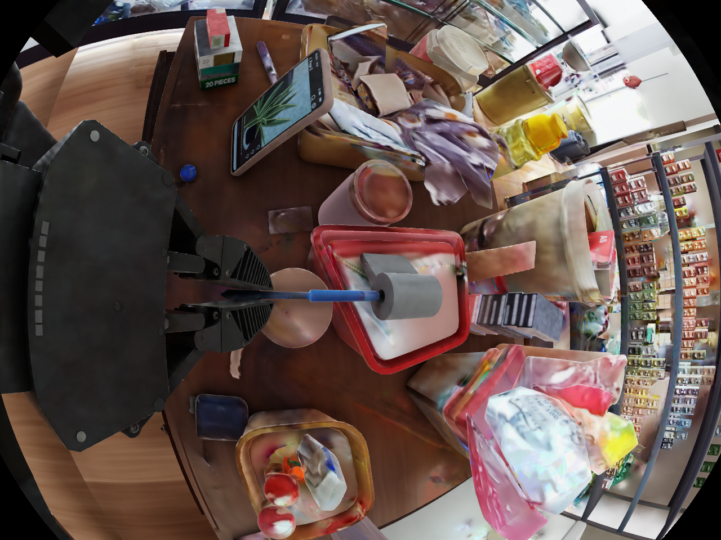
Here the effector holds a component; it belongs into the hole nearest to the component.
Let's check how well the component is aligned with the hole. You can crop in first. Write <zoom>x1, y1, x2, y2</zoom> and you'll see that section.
<zoom>310, 240, 410, 340</zoom>
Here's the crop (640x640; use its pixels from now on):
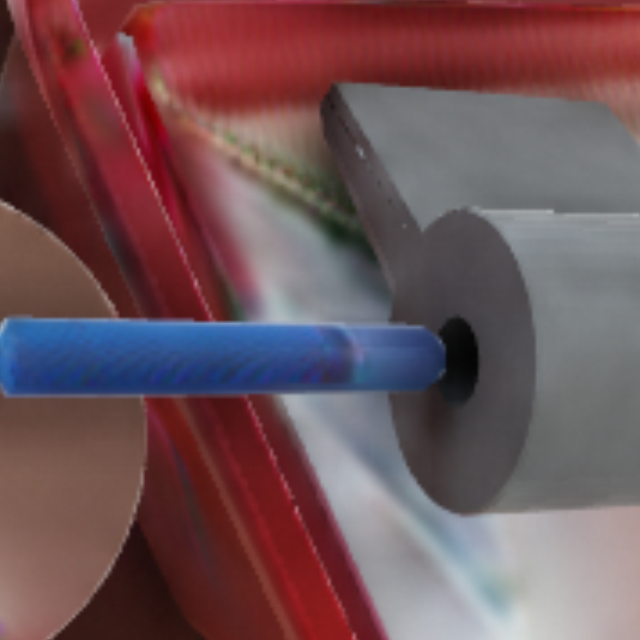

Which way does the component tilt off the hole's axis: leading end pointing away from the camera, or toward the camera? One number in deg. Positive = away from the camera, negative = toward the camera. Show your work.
If it were straight, the component would be seen about 61° from end-on
It's seen about 62° from end-on
Its rear end leans 62 - 61 = 1° away from the camera, so its leading end points toward the camera
So: -1

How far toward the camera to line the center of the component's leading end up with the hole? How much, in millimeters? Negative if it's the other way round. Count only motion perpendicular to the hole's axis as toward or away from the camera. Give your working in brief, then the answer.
Leading end at (436, 358), hole at (456, 361)
Gap along the axis ≈ 0.4 mm
Pushed straight in, it lands at (439, 358)
Its miss has a component of 16.4 px away from the camera
Scale that way ≈ 4.07 px/mm
Offset = 16.4 / 4.07 = 4.0 mm
So: 4.0

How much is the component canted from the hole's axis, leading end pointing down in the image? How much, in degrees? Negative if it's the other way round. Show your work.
Leading end at (436, 358)
50 mm back along its center line: (35, 357)
If it were straight, that would be at (38, 356)
The difference has a component of 0.7 px down in the image
At about 9.09 px/mm, that's 0.7 / 9.09 = 0.1 mm
Its rear end leans asin(0.1 / 50) = 0° that way
So: 0
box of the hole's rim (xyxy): [434, 316, 478, 407]
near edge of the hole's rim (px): (479, 361)
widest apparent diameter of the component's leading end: 57 px
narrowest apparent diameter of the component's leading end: 26 px
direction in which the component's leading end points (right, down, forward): [0.91, 0.04, 0.41]
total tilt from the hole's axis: 1 degree
